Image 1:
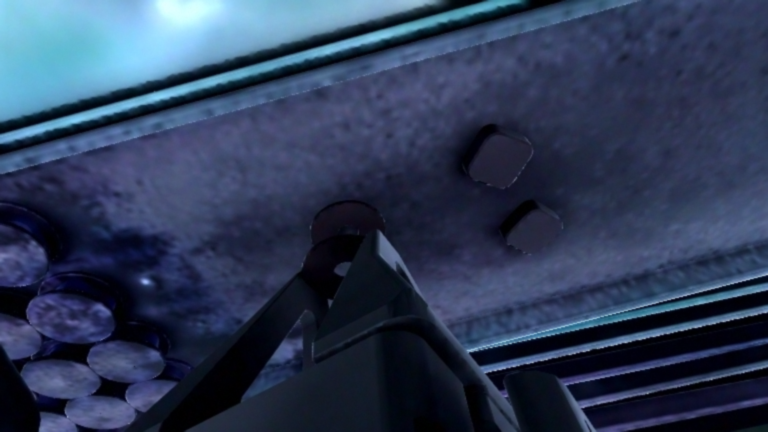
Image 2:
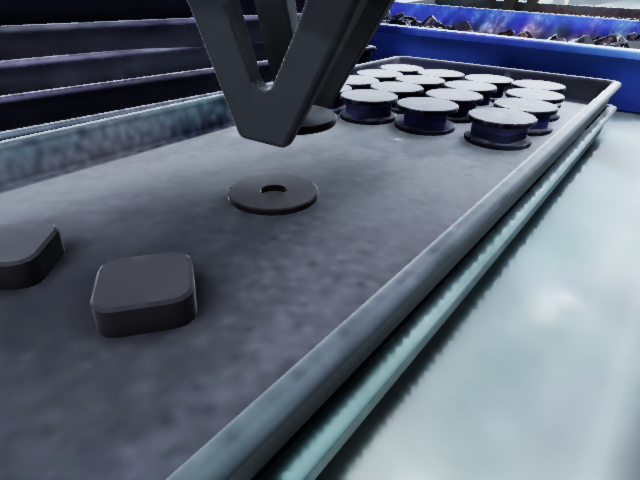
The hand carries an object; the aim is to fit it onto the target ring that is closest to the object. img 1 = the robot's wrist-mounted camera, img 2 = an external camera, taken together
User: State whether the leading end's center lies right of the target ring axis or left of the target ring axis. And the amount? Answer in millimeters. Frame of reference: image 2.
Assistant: right, 4.9 mm
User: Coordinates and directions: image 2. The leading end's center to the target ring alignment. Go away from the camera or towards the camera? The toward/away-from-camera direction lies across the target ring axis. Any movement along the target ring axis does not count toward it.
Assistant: away
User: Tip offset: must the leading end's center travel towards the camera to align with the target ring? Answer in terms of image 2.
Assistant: no
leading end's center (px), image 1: (345, 267)
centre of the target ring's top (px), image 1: (348, 234)
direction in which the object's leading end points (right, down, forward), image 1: [-0.13, -0.61, 0.78]
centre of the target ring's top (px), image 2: (273, 189)
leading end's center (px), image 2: (287, 121)
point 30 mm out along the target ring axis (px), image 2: (270, 95)
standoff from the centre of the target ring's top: 23.1 mm
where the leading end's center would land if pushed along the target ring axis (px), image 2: (288, 192)
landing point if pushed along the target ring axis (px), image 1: (341, 224)
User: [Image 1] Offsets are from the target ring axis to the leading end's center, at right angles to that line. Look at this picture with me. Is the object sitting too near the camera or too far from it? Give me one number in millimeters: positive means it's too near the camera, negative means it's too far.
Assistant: +5.1 mm
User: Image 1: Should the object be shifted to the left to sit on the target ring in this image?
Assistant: No
